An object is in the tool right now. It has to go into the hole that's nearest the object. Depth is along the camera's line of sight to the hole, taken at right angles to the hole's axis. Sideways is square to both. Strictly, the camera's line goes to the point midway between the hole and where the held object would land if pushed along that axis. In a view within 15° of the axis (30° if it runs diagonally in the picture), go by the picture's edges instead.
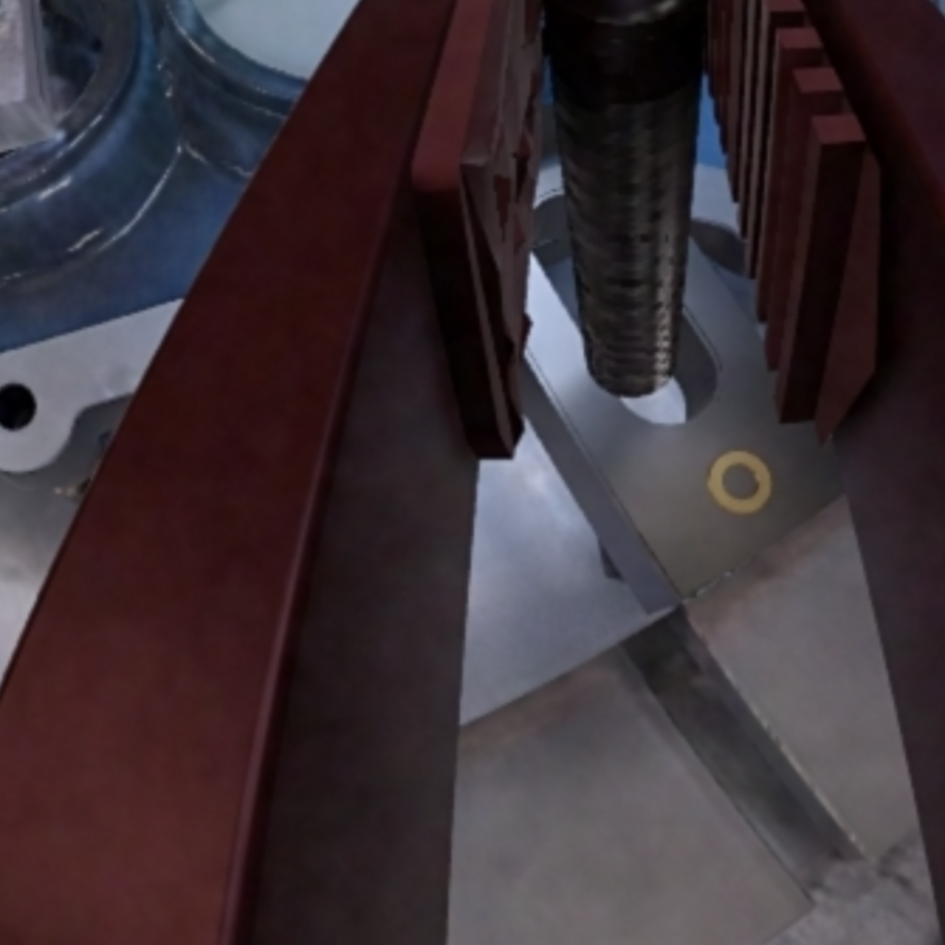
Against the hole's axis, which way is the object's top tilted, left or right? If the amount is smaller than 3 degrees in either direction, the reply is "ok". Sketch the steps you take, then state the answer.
Bottom at [631, 355]
50 mm back along its center line: [628, 179]
If it were straight, that would be at [740, 186]
The difference has a component of 99.7 px left
At about 8.79 px/mm, that's 99.7 / 8.79 = 11.3 mm
Its top leans asin(11.3 / 50) = 13° that way, so its bottom points right
Answer: Left
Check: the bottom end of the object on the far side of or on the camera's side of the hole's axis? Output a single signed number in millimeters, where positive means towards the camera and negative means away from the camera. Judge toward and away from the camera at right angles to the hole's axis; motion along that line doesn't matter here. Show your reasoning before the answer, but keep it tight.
Bottom at [631, 355], hole at [621, 303]
Gap along the axis ≈ 7.6 mm
Pushed straight in, it lands at [620, 372]
Its miss has a component of 61.0 px towards the camera
Scale that way ≈ 5.09 px/mm
Offset = 61.0 / 5.09 = 12.0 mm
Answer: 12.0
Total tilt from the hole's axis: 15 degrees
